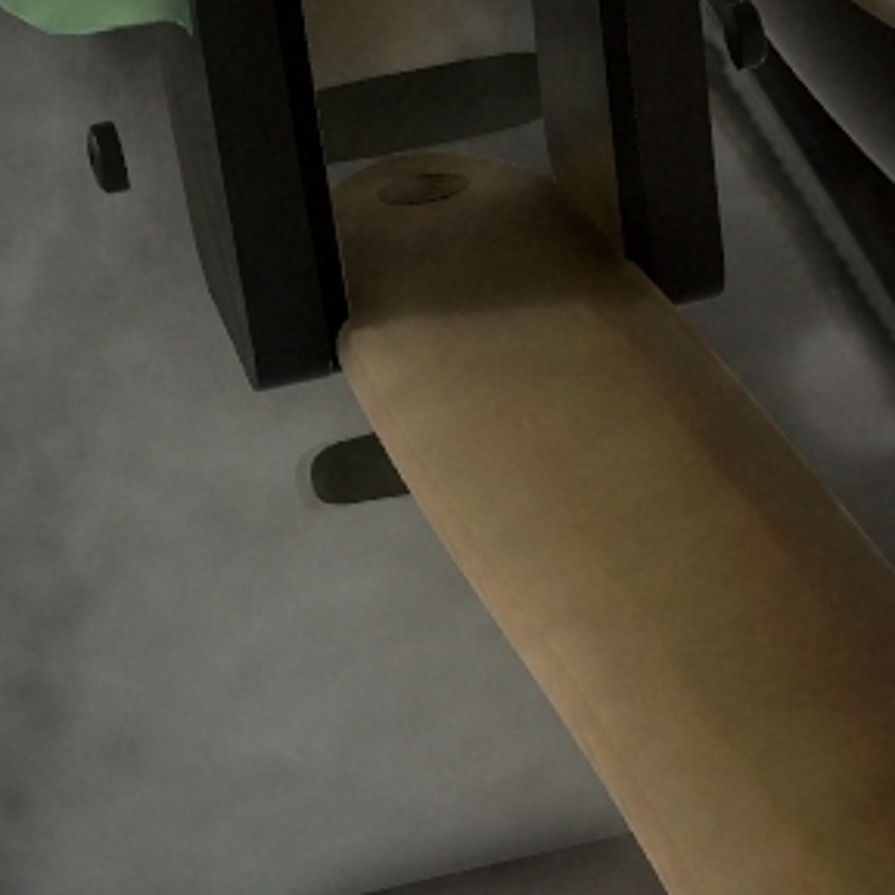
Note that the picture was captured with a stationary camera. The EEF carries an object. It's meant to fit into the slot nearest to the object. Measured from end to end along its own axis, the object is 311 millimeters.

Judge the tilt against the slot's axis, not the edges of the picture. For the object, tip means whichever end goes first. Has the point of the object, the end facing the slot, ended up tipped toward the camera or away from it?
Away from it
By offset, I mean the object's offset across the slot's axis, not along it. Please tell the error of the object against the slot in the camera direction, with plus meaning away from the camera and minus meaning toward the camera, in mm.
+1 mm
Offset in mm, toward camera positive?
-1 mm
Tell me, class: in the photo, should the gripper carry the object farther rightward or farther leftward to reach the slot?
It should carry it farther rightward.
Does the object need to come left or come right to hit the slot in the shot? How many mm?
Right, 3 mm
